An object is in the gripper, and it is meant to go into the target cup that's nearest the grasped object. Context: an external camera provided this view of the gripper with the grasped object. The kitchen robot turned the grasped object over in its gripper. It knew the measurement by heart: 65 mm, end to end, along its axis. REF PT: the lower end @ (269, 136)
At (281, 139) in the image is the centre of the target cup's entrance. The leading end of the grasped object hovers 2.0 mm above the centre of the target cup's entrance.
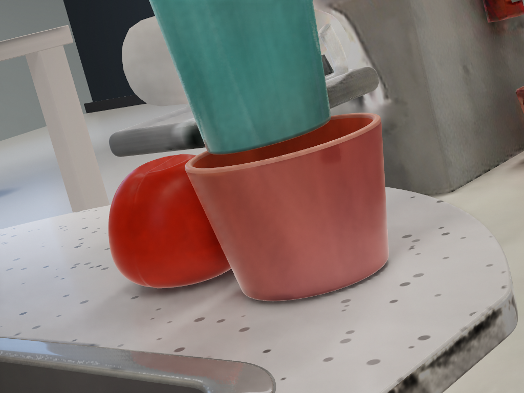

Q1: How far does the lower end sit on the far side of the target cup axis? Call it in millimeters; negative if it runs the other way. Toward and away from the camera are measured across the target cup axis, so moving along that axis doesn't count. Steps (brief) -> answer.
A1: Lower end at (269, 136), target cup at (281, 139)
Gap along the axis ≈ 2.0 mm
Pushed straight in, it lands at (271, 143)
Its miss has a component of 1.0 px toward the camera
Scale that way ≈ 0.51 px/mm
Offset = 1.0 / 0.51 = 2.0 mm
Answer: -2.0
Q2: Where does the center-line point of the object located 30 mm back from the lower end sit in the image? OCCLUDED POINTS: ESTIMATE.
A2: (242, 34)
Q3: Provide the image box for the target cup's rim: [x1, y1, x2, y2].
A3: [191, 114, 372, 167]
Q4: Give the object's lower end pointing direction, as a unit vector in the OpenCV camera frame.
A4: [0.26, 0.95, 0.19]
